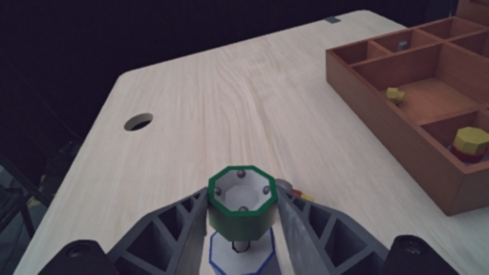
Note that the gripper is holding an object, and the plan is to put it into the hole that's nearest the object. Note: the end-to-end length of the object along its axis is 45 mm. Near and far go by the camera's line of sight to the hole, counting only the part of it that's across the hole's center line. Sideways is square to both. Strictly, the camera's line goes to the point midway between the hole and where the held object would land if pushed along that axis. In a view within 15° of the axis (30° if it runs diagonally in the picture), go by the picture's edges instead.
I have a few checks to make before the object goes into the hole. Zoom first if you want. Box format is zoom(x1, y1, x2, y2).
zoom(180, 175, 280, 275)
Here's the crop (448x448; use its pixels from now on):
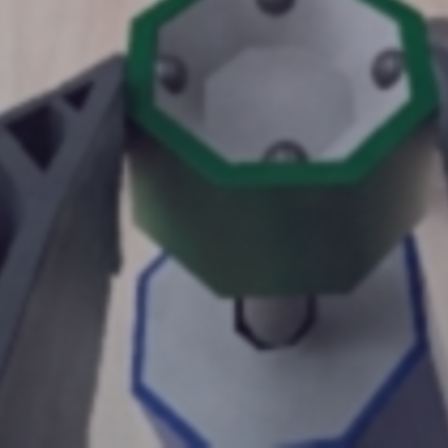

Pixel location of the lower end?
(274, 325)

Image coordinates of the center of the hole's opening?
(276, 308)

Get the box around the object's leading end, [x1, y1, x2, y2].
[247, 300, 302, 350]

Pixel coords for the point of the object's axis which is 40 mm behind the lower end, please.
(279, 94)

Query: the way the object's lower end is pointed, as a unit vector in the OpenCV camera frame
[-0.02, 0.81, 0.58]

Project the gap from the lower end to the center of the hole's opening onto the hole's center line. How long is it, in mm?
1.3 mm

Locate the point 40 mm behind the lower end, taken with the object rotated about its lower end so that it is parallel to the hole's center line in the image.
(188, 116)

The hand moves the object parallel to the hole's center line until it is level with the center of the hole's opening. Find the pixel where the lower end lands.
(277, 330)

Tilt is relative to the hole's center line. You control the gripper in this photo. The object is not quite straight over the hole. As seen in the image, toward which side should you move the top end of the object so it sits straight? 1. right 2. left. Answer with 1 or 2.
2

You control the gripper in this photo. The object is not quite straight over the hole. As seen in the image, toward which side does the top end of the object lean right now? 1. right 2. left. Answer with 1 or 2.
1

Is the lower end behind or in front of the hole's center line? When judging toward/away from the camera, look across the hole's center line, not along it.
in front
